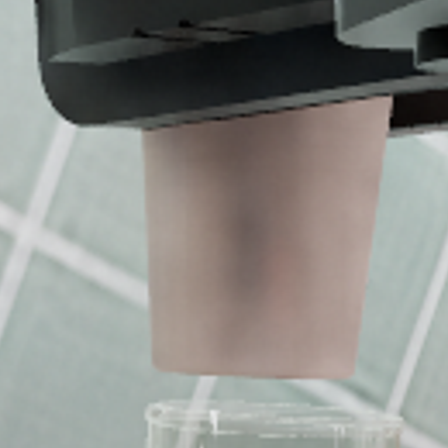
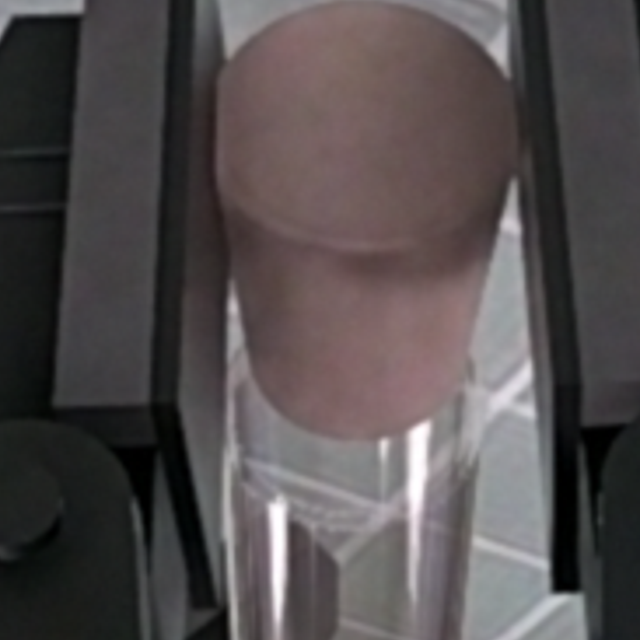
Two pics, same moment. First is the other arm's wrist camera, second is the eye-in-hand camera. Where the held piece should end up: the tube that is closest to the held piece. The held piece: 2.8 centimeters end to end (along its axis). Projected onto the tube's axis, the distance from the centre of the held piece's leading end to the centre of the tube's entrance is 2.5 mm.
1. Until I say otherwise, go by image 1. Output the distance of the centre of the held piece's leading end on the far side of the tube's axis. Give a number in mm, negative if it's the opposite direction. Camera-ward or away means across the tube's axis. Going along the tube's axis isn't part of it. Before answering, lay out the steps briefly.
Image 1: leading end at (252, 375), tube at (275, 411)
Image 2: leading end at (356, 350), tube at (351, 402)
Let g be the gap along the axis, d the offset away from image 1's camera, and s the offset to the right in image 1
s ≈ -1.8 mm
In image 1 it looks 2.6 mm out along the axis: 1.0 g + 0.05 d = 2.6
In image 2 it looks 0.3 mm across the axis (right is positive): 0.73 d + 0.68 s = 0.3
Solving: g = 2.5 mm, d = 2.1 mm
So: 2.1
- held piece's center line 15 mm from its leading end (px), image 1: (262, 172)
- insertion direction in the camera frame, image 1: [-0.05, 0.98, 0.18]
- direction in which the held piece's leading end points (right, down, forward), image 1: [-0.04, 0.99, 0.17]
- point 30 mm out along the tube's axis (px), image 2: (355, 161)
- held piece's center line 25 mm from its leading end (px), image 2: (362, 142)
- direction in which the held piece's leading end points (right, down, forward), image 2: [0.00, 0.53, 0.85]
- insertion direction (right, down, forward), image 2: [0.00, 0.52, 0.85]
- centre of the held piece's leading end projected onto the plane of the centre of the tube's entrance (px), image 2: (356, 368)
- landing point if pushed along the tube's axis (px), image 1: (250, 408)
